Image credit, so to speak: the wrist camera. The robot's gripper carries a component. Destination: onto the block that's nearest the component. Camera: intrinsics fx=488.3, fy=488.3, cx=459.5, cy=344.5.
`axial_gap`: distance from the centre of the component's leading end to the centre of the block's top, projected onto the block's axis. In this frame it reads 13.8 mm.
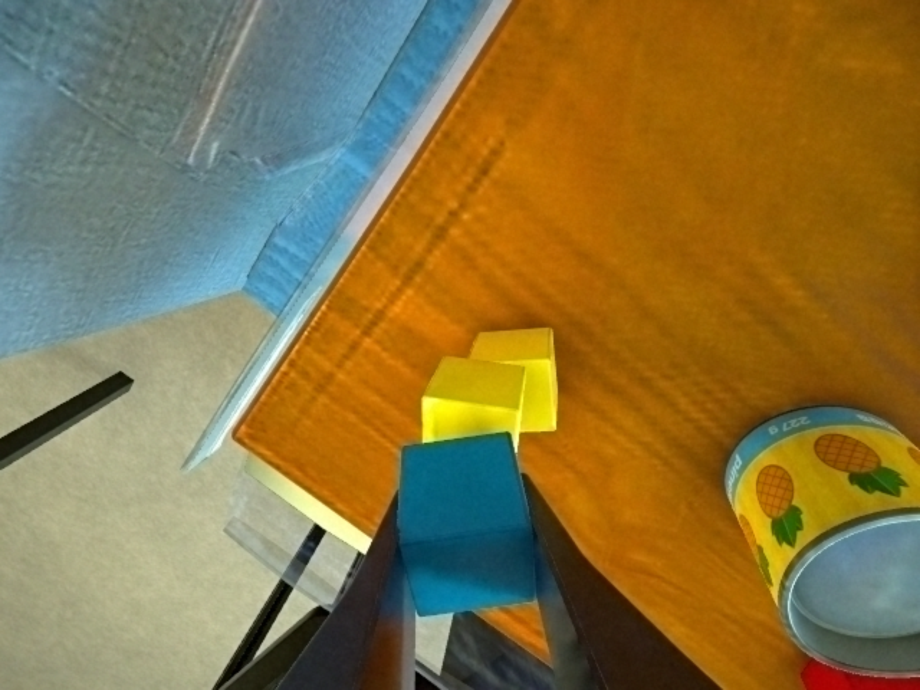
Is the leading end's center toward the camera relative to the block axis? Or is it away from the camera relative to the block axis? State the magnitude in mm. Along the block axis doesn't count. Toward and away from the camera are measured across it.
0 mm
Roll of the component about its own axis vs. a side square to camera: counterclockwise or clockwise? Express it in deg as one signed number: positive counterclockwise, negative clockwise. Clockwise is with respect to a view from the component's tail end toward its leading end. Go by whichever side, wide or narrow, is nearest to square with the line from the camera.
3
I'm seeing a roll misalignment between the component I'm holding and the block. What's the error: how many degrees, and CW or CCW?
8° CCW
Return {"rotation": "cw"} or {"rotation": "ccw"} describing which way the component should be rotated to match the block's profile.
{"rotation": "cw"}
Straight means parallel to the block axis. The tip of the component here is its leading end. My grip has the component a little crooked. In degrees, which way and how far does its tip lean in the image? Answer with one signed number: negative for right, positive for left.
16°
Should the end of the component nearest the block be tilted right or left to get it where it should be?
right
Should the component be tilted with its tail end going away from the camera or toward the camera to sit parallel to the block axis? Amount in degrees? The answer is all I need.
5 degrees toward
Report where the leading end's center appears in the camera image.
(462, 476)
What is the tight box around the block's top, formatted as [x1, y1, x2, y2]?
[420, 396, 520, 494]
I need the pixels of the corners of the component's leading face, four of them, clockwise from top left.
(400, 444), (510, 429), (517, 504), (419, 518)
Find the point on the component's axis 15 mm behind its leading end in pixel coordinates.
(466, 522)
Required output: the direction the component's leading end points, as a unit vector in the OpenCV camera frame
[-0.07, -0.53, 0.84]
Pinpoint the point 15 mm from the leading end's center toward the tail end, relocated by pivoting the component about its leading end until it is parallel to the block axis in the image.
(451, 515)
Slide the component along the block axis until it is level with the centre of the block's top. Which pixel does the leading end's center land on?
(470, 446)
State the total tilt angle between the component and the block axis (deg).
17
